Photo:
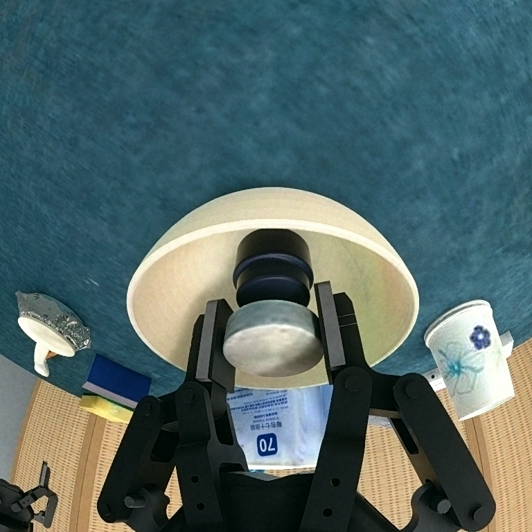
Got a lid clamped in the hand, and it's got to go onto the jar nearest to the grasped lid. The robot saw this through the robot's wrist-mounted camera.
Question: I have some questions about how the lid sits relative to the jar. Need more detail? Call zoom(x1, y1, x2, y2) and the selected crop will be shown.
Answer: zoom(200, 230, 350, 380)
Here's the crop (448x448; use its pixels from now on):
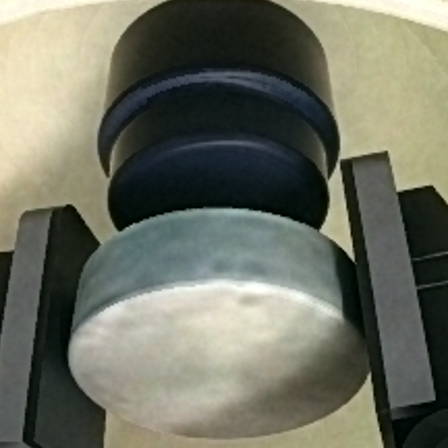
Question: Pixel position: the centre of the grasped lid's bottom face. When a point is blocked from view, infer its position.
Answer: (220, 300)
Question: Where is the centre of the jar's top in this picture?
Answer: (218, 217)
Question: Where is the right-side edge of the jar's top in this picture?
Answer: (329, 217)
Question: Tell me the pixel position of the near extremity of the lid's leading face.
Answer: (222, 204)
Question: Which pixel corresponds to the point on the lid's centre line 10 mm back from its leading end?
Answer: (219, 360)
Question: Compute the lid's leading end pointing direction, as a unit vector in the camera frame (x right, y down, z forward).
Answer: [0.04, -0.64, 0.77]
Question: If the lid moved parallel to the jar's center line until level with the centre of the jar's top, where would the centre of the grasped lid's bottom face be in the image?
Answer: (221, 215)
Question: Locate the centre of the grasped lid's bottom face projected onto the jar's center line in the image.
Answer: (217, 302)
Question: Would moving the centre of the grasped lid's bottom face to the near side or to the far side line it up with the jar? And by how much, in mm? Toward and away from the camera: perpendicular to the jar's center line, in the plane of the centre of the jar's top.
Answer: 0 mm
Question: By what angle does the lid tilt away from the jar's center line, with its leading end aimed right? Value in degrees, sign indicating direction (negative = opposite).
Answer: 1
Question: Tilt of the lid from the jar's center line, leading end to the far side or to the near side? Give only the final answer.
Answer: far side
